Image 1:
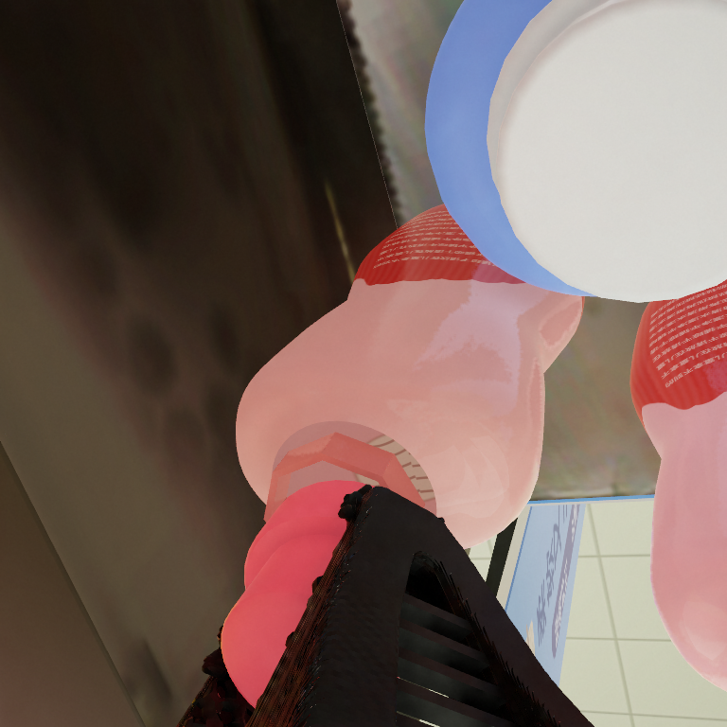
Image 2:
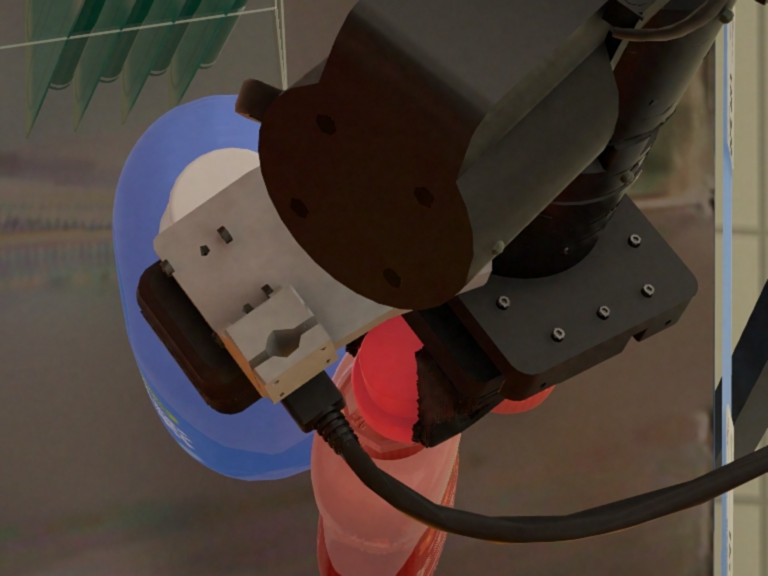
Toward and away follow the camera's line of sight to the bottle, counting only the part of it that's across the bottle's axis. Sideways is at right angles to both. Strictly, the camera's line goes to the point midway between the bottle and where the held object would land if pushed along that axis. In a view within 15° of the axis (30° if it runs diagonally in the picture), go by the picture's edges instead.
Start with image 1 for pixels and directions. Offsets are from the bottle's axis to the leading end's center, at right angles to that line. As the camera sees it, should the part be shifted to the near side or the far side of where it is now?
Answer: the near side
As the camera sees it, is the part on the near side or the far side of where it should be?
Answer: the far side
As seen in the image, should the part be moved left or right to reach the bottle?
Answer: Left
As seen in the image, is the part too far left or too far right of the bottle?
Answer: Too far right
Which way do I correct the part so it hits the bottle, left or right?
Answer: left
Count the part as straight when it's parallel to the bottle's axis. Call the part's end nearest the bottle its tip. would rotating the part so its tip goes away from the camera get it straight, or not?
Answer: no
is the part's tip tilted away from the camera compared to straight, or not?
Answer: yes
